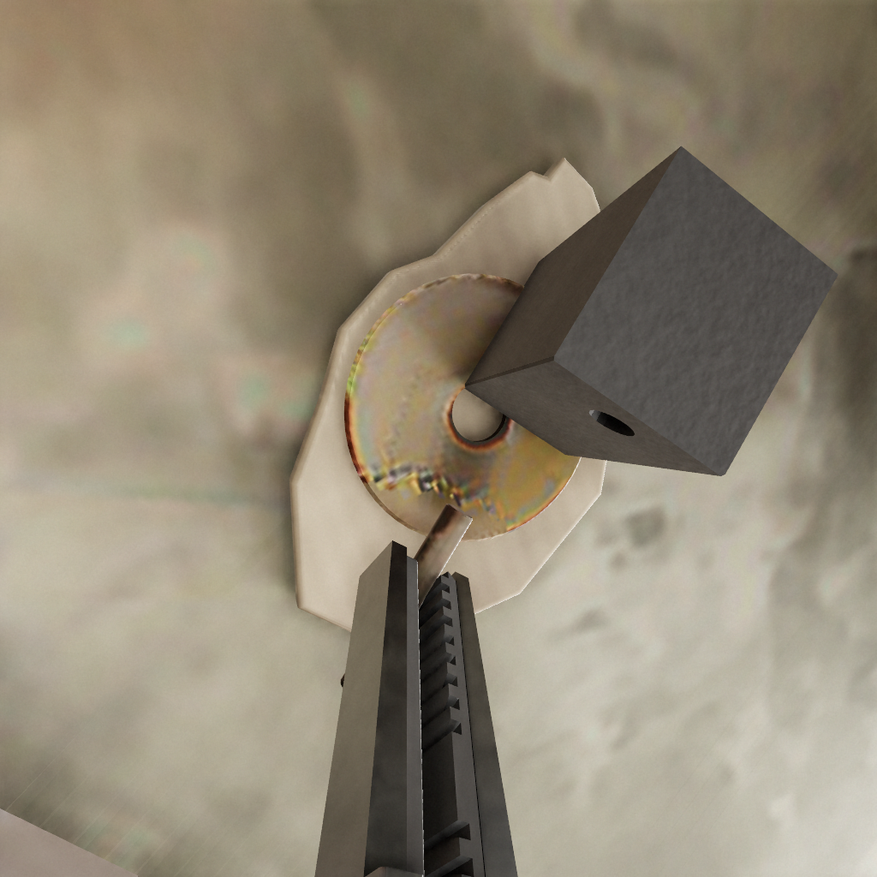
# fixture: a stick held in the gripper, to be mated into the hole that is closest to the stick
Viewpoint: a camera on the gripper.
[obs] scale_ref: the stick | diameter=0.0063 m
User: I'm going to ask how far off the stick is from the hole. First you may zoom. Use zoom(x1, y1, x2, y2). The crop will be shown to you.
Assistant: zoom(370, 350, 720, 700)
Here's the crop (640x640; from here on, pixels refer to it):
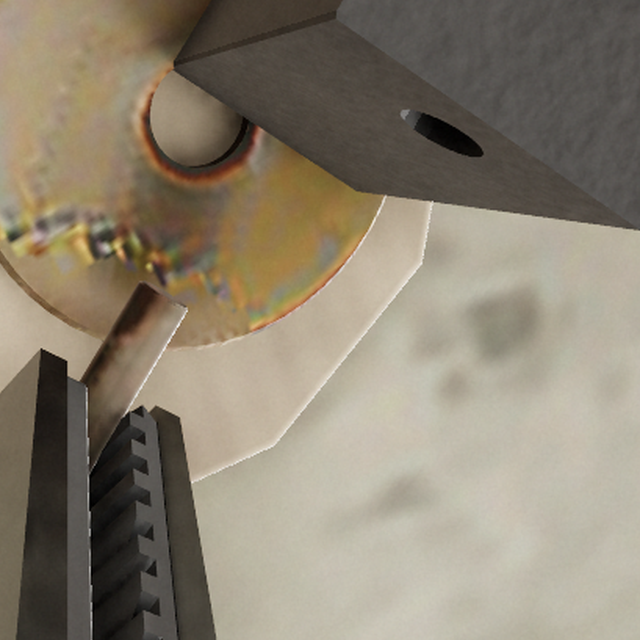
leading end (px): (164,293)
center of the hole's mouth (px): (441,133)
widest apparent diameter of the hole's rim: 93 px
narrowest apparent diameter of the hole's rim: 23 px
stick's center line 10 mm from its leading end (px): (119,369)
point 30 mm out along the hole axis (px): (281,404)
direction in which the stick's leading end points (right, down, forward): [0.51, -0.86, -0.01]
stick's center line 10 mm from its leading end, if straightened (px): (118,370)
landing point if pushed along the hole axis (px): (287,90)
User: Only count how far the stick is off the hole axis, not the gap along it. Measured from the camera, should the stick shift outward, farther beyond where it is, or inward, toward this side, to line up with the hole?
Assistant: Inward
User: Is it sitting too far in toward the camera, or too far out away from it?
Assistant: Too far out away from it
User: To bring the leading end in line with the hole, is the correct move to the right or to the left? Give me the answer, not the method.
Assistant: right
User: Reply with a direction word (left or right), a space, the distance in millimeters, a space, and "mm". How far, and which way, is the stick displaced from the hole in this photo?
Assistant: left 16 mm
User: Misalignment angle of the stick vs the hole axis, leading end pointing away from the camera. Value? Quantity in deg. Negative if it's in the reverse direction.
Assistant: -5
